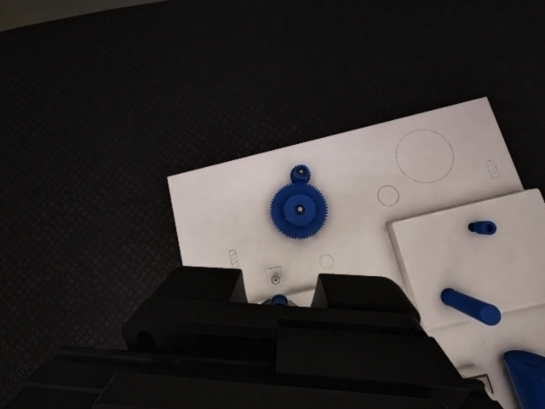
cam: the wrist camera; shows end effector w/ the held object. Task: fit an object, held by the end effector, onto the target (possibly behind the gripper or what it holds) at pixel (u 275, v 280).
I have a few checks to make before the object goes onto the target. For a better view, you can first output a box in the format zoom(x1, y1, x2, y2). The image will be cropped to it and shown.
zoom(230, 240, 330, 340)
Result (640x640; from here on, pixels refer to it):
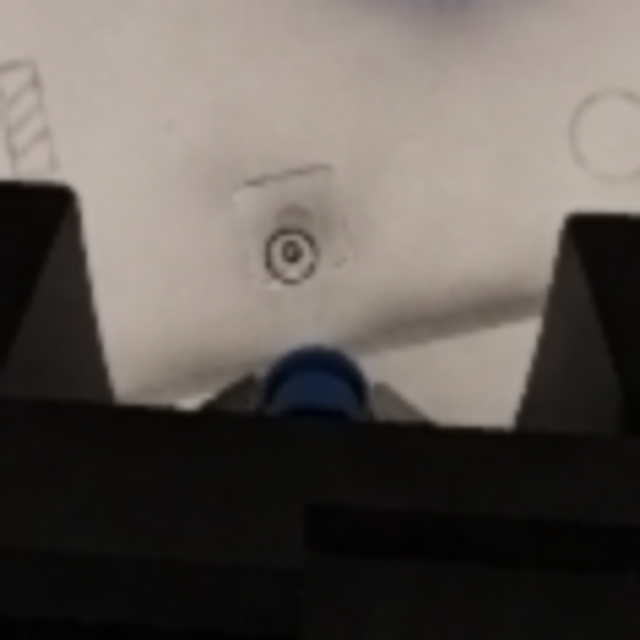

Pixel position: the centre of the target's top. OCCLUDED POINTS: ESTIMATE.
(291, 256)

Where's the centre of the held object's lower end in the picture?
(316, 402)

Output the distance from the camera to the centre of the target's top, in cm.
20.3 cm

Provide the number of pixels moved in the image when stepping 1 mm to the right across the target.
6.3

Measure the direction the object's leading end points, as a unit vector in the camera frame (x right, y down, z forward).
[0.05, 0.07, 1.00]

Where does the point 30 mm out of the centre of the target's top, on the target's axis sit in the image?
(283, 325)

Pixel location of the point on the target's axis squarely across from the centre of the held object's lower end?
(282, 333)

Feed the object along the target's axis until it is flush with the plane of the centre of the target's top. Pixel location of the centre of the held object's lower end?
(318, 313)

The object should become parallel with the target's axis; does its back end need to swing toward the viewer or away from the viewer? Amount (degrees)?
Unclear from this view: probably between 41° toward and 4° away. I'd look again from closer, or from another side.

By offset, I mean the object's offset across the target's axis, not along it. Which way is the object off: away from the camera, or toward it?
away

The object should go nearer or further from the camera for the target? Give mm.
Nearer, 8.2 mm.
